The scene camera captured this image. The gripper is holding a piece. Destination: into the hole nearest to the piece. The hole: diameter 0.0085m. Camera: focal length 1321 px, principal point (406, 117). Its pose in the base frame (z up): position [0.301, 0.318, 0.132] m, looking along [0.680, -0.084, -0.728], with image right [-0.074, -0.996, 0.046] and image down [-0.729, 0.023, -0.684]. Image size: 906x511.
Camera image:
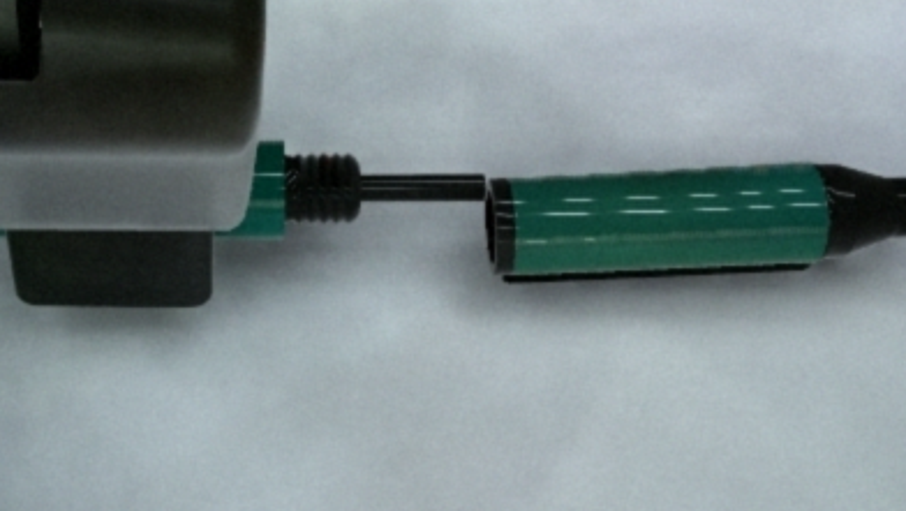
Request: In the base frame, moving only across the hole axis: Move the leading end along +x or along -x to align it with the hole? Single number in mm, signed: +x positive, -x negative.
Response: -3.6
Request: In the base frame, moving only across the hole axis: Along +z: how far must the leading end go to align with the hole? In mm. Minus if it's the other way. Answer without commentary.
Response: -3.0
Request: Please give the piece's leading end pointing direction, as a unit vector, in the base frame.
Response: [0.00, -1.00, -0.03]
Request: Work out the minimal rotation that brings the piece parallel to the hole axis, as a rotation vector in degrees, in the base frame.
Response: [-4, 0, 0]
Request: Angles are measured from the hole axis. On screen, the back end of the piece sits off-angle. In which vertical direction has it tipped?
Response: Up
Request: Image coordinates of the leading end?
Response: (483, 187)
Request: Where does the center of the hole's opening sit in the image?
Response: (490, 227)
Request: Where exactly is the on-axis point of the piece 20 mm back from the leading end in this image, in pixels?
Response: (310, 189)
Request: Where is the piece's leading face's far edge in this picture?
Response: (481, 187)
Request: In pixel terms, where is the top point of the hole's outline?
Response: (488, 189)
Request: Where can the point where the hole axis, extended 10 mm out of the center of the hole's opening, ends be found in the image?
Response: (404, 231)
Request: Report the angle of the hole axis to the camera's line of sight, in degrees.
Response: 83°
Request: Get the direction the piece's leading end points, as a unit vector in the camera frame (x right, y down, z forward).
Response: [0.99, 0.00, 0.11]
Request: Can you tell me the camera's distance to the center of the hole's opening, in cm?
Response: 15.4 cm
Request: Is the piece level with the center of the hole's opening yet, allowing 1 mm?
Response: yes
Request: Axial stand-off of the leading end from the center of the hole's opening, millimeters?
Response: 0.6 mm
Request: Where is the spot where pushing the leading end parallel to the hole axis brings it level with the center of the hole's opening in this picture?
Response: (488, 187)
